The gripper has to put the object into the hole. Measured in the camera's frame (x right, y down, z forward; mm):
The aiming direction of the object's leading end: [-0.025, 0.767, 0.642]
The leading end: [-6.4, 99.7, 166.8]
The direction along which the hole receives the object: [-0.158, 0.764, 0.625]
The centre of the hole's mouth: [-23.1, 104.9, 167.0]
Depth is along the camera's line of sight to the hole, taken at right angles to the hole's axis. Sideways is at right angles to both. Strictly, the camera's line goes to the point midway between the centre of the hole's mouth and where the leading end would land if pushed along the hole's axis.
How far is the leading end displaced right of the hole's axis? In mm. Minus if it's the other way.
14.8
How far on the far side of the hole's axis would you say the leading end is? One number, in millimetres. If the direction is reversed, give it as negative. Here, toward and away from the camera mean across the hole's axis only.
6.6
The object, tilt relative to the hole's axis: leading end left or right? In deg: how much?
Right, 7 deg
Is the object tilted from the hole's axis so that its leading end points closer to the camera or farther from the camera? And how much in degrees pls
Farther, 2 deg
